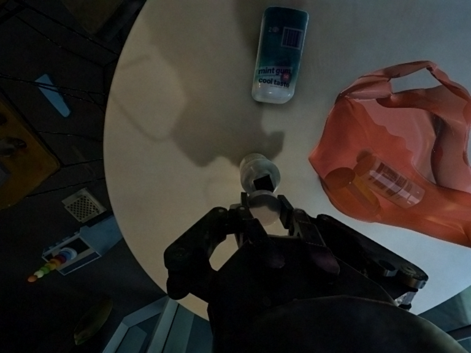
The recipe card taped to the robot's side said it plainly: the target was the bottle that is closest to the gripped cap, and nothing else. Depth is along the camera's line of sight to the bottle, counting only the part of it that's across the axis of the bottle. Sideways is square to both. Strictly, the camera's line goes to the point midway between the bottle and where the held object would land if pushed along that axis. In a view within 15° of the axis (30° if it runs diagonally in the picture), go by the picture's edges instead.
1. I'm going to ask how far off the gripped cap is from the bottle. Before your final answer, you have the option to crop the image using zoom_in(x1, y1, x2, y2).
zoom_in(210, 160, 310, 260)
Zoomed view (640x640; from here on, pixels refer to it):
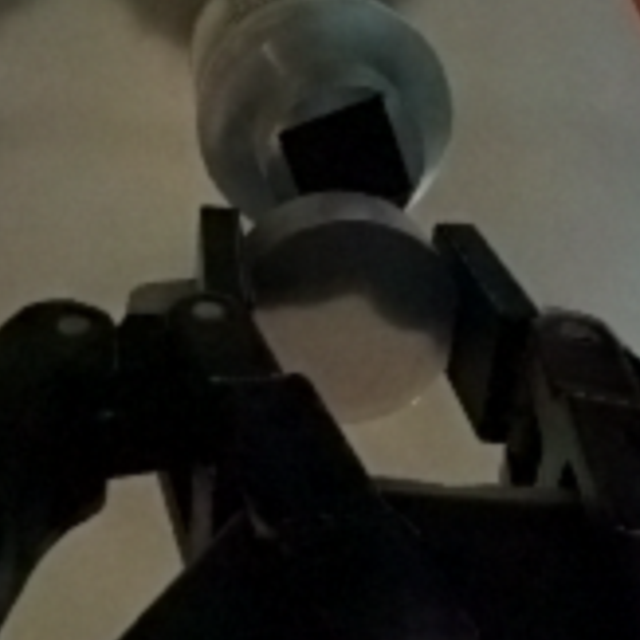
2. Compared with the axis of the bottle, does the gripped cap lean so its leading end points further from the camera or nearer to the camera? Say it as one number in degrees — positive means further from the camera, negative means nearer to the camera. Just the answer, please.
2
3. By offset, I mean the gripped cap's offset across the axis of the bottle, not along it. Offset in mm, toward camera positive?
-16.1 mm
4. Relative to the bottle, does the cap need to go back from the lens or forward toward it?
Forward toward the lens, 16.1 mm.
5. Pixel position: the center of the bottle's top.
[345, 161]
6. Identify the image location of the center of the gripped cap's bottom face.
[333, 290]
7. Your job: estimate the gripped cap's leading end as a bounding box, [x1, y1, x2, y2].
[226, 191, 440, 384]
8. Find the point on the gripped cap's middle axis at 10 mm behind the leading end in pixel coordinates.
[342, 318]
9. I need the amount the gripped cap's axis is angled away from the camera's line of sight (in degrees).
29
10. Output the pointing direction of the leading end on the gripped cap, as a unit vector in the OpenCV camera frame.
[0.02, -0.27, 0.96]
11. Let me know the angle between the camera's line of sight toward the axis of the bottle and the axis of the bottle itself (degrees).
24
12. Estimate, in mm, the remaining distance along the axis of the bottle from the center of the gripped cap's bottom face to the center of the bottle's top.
15.0 mm
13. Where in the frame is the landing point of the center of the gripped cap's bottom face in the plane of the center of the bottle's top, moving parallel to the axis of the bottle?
[319, 253]
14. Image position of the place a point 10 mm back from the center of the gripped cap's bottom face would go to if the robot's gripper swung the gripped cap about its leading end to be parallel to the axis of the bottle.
[343, 319]
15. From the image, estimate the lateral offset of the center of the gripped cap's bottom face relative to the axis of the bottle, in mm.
20.0
